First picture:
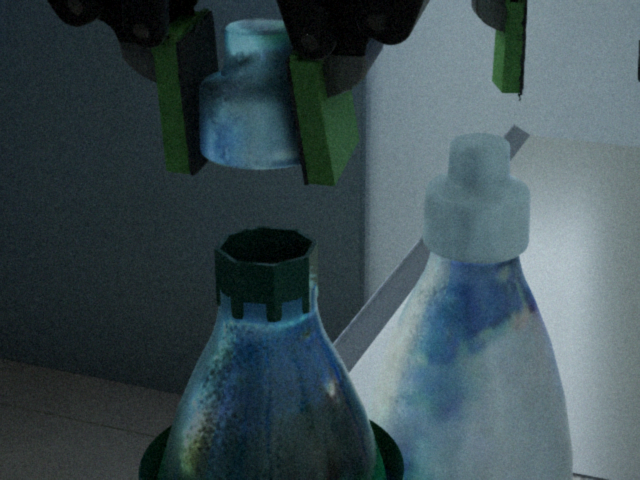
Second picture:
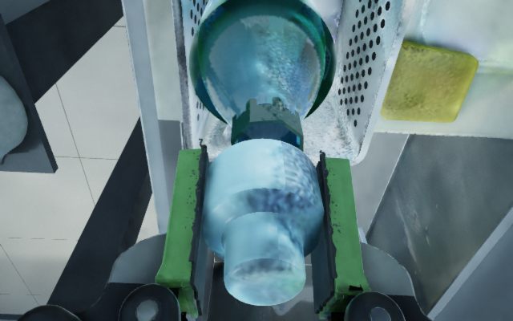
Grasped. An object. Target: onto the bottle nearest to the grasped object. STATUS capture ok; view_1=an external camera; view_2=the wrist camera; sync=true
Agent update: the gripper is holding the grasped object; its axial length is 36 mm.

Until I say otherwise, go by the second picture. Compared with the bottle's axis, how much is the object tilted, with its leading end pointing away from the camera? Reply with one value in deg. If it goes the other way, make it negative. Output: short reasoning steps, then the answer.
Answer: If it were straight, the object would be seen about 42° from end-on
It's seen about 41° from end-on
Its back end leans 42 - 41 = 1° nearer to the camera, so its leading end points further from the camera
Answer: 1

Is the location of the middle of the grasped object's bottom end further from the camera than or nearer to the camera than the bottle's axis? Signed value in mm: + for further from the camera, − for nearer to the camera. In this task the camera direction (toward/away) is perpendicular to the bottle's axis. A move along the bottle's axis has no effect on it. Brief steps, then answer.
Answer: The second picture: leading end at (261, 182), bottle at (267, 150)
The first picture: leading end at (262, 151), bottle at (266, 245)
Let g be the gap along the axis, d the offset away from the second picture's camera, and s the offset to the right in the second picture
s ≈ -2.7 mm
In the second picture it looks 9.7 mm out along the axis: 0.6 g + 0.8 d + 0.01 s = 9.7
In the first picture it looks 26.2 mm out along the axis: 0.92 g - 0.38 d - 0.11 s = 26.2
Solving: g = 25.3 mm, d = -6.8 mm
Answer: -6.8
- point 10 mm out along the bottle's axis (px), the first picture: (265, 212)
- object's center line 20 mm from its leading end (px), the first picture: (260, 82)
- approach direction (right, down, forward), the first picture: [0.00, 0.92, 0.39]
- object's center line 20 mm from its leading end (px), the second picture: (263, 232)
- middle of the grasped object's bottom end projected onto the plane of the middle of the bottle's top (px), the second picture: (259, 136)
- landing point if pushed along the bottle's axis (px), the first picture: (264, 235)
